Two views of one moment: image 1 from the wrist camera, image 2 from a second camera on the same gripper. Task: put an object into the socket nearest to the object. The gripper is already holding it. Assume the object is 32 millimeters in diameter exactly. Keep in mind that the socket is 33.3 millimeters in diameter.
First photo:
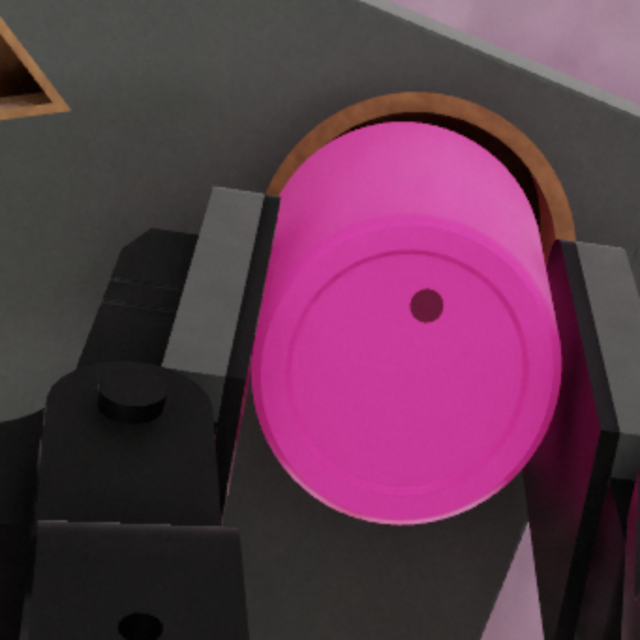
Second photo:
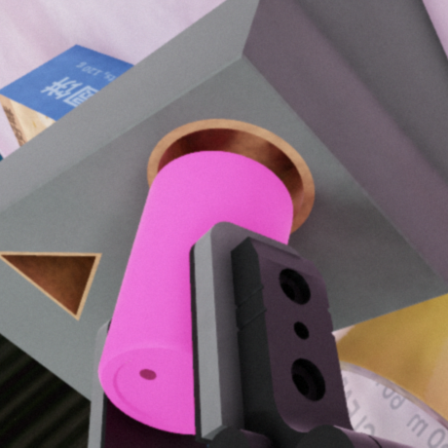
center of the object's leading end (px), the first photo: (401, 258)
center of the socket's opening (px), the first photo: (416, 252)
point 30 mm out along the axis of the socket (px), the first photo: (419, 307)
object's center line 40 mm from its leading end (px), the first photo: (415, 355)
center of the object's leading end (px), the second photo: (220, 207)
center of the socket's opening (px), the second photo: (229, 187)
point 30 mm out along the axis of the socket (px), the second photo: (199, 290)
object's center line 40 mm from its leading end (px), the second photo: (185, 359)
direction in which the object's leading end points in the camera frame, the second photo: [0.18, -0.64, 0.75]
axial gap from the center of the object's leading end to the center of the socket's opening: 5 mm
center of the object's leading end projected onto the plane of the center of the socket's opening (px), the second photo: (224, 191)
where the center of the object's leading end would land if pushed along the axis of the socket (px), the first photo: (401, 250)

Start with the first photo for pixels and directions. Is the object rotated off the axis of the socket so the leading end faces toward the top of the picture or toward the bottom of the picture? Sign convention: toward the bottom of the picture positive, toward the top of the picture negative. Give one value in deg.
-1.8

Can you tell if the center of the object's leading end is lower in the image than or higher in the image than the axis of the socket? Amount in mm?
0 mm

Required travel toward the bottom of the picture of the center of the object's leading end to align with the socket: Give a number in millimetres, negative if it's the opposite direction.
0

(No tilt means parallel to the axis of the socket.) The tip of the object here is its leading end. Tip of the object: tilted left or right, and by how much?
Left by 1.6°
